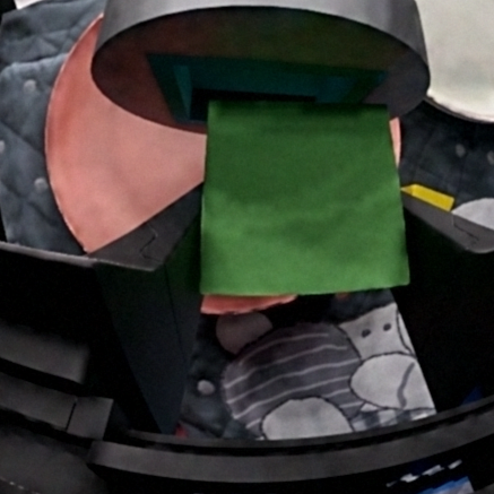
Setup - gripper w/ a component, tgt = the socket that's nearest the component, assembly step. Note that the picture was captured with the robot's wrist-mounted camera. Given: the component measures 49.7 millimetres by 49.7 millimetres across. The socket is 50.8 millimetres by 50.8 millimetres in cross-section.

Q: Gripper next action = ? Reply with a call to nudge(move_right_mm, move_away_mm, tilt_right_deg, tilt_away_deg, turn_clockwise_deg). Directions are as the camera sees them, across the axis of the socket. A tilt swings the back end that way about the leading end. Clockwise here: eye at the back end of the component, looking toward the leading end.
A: nudge(-10.5, -4.6, -2, 9, 3)
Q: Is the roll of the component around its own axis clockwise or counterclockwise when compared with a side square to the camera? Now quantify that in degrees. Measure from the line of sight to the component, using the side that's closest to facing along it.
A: Clockwise, 8 deg
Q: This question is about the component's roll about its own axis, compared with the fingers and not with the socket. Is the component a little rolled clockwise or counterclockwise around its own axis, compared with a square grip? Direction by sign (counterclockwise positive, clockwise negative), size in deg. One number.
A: 0
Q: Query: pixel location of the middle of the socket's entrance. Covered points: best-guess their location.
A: x=259, y=102
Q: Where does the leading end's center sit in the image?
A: x=290, y=137
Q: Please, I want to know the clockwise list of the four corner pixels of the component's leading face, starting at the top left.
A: x=208, y=98, x=387, y=102, x=344, y=161, x=220, y=160
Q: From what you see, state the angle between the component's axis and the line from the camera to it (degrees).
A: 67 deg
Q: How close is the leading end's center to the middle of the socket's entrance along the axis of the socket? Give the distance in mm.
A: 10.1 mm
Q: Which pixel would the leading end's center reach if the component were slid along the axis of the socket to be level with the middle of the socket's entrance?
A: x=291, y=107
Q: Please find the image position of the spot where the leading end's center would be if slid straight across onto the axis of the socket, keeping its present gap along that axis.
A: x=258, y=132
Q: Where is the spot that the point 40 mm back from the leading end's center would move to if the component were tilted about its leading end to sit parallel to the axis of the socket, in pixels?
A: x=289, y=259
